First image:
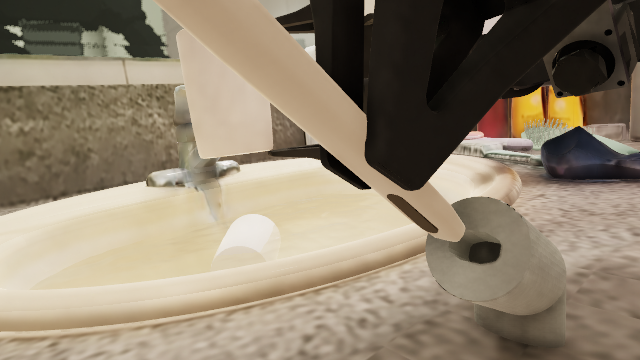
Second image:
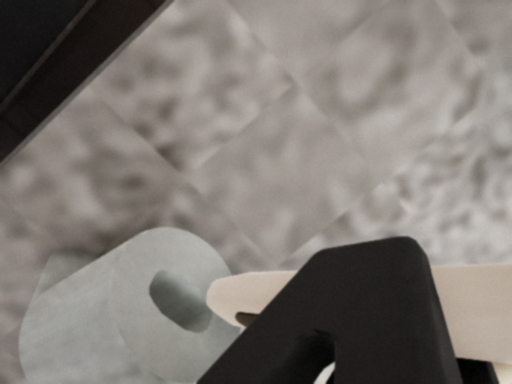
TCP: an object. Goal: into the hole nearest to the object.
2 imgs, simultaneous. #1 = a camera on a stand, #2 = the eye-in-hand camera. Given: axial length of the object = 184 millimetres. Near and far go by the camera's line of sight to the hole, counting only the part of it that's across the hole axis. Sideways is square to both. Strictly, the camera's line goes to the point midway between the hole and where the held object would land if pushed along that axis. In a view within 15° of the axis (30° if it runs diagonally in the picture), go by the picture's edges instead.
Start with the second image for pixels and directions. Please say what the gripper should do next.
Tilt the object's back end 15° up in the image and 5° farther from the camera, pivoting on its leading end. Move the object 2.3 mm up in the image and 1.0 mm closer to the camera. Then guide it straight in.
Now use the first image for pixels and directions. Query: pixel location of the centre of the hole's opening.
(473, 246)
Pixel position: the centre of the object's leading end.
(454, 236)
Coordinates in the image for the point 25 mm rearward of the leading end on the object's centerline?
(398, 184)
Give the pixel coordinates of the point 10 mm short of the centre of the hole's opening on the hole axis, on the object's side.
(457, 237)
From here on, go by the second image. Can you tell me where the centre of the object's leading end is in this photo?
(215, 302)
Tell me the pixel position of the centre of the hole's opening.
(181, 301)
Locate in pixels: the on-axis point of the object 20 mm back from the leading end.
(304, 305)
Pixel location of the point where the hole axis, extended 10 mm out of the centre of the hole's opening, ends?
(217, 286)
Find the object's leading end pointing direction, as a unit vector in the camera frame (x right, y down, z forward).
[-0.69, 0.11, 0.72]
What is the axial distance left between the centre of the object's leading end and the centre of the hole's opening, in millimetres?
7.1
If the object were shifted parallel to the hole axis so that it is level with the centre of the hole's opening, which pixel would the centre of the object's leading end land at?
(190, 312)
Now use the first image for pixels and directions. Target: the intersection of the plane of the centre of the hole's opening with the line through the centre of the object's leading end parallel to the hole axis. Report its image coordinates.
(465, 242)
